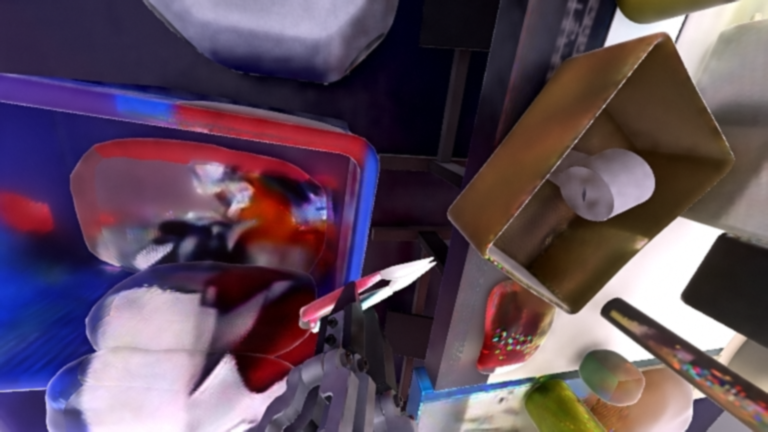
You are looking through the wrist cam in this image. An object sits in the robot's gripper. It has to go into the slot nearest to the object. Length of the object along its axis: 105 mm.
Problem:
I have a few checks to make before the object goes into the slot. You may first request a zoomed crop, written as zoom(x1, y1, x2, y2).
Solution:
zoom(320, 40, 640, 360)
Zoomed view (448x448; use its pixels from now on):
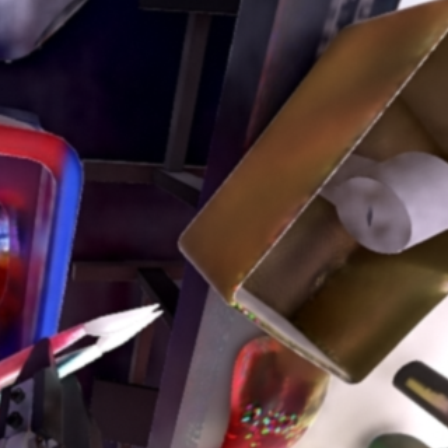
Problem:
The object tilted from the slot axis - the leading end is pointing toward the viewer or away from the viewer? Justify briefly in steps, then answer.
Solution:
If it were straight, the object would be seen about 83° from end-on
It's seen about 93° from end-on
Its rear end leans 93 - 83 = 10° away from the viewer, so its leading end points toward the viewer
Answer: toward
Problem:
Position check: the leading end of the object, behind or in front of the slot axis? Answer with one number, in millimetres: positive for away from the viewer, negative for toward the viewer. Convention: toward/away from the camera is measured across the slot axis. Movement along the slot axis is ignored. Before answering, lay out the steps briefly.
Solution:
Leading end at [160, 307], slot at [369, 215]
Gap along the axis ≈ 109.1 mm
Pushed straight in, it lands at [370, 209]
Its miss has a component of 4.0 px toward the viewer
Scale that way ≈ 1.58 px/mm
Offset = 4.0 / 1.58 = 2.5 mm
Answer: -2.5
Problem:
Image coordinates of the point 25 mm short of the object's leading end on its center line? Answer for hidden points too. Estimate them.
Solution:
[113, 330]
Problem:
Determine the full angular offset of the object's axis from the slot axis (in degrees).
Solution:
10
